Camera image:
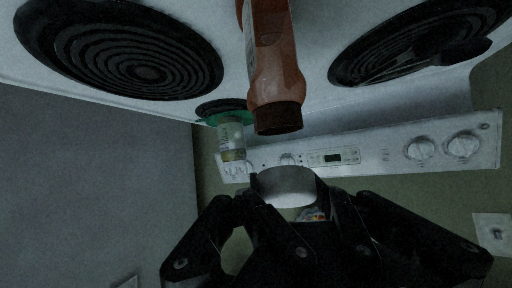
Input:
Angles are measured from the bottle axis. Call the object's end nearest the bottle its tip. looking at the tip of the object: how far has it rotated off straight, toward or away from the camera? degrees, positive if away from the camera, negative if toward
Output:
+26°
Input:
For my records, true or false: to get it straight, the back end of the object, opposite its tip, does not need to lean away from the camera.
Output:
False
